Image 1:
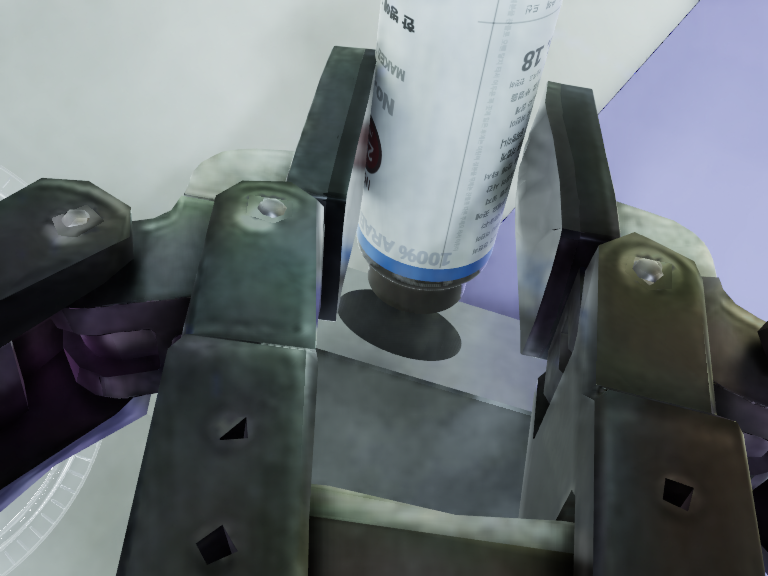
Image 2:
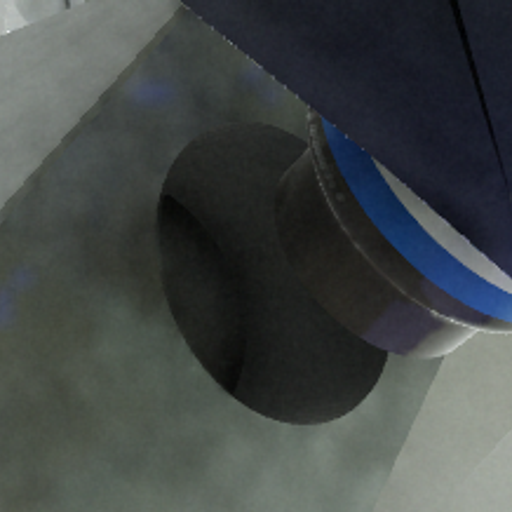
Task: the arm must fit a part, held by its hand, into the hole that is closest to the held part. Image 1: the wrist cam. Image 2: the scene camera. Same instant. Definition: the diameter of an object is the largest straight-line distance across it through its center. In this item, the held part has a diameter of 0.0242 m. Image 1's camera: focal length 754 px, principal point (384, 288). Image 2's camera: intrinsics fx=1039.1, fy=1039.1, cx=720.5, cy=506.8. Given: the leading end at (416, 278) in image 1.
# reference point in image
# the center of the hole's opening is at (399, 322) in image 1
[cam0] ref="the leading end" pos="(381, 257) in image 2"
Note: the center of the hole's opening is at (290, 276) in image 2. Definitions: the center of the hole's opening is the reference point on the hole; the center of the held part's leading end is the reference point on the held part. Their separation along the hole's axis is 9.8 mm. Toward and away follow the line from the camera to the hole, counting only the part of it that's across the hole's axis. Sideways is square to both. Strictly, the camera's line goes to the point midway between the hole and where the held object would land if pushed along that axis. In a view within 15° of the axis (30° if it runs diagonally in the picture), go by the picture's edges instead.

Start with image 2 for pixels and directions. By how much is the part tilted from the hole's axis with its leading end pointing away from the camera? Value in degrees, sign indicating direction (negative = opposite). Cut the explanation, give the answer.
2
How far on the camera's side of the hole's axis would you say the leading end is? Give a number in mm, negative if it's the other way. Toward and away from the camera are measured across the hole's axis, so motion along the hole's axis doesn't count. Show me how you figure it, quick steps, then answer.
Image 2: leading end at (381, 257), hole at (290, 276)
Image 1: leading end at (416, 278), hole at (399, 322)
Let g be the gap along the axis, d the offset away from image 2's camera, and s the offset downward in image 2
s ≈ 0.0 mm
In image 2 it looks 7.1 mm out along the axis: 0.72 g + 0.7 d = 7.1
In image 1 it looks 0.0 mm across the axis (right is positive): -0.91 d + 0.42 s = 0.0
Solving: g = 9.9 mm, d = 0.0 mm
=> 0.0
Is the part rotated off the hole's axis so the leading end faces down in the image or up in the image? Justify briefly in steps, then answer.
Leading end at (381, 257)
10 mm back along its center line: (459, 187)
If it were straight, that would be at (482, 236)
The difference has a component of 52.2 px up in the image
At about 13.87 px/mm, that's 52.2 / 13.87 = 3.8 mm
Its rear end leans asin(3.8 / 10) = 22° that way, so its leading end points down in the image
=> down
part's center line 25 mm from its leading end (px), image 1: (437, 167)
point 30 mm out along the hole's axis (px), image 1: (454, 178)
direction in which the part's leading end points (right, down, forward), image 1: [-0.11, 0.71, 0.70]
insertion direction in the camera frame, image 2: [-0.91, 0.06, 0.41]
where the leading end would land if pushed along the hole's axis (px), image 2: (290, 276)
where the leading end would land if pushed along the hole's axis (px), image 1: (399, 322)
